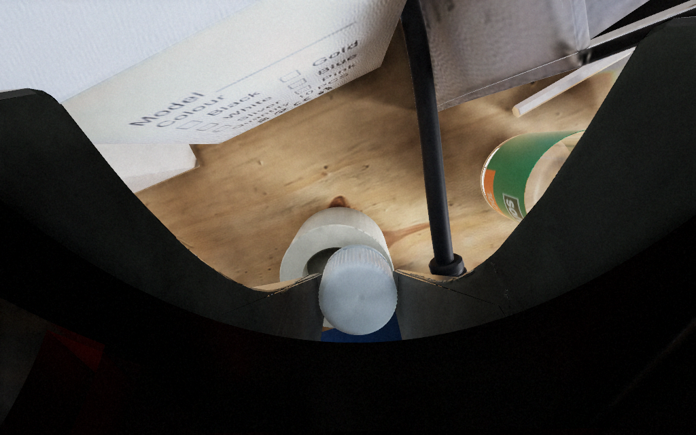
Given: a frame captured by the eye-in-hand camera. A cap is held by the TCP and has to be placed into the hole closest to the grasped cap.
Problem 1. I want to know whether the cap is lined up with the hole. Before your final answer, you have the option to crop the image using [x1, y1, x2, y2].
[220, 170, 440, 390]
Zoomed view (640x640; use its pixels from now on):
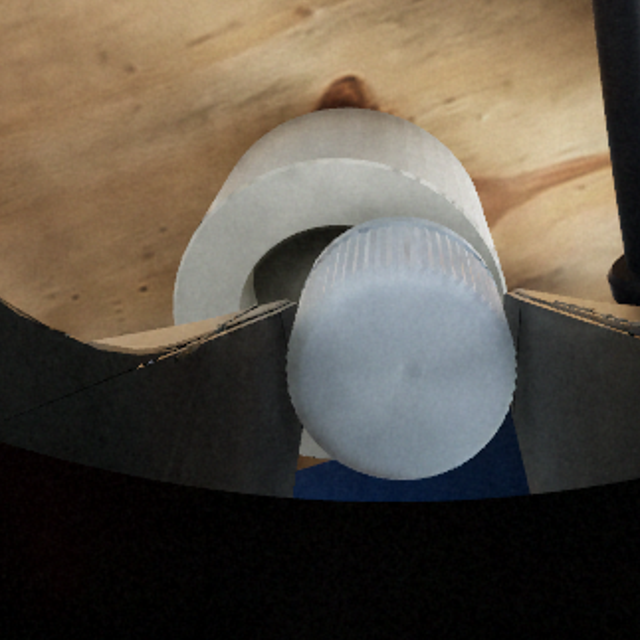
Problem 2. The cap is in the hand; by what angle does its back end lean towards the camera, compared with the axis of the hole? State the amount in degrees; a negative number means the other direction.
5
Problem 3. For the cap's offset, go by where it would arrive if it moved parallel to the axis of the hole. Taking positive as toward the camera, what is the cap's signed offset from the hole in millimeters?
+3.5 mm
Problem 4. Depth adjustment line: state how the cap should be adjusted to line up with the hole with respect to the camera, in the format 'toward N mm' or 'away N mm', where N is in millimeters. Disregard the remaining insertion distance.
away 3.5 mm
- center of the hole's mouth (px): (340, 319)
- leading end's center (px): (399, 310)
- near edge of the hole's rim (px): (343, 225)
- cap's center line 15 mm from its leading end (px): (400, 352)
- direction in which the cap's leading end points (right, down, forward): [0.03, -0.18, 0.98]
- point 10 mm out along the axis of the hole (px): (336, 351)
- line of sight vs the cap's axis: 23°
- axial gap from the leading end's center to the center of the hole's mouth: 2.4 mm
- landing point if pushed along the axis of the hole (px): (399, 303)
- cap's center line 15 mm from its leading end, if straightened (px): (401, 360)
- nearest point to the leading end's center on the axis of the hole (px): (339, 326)
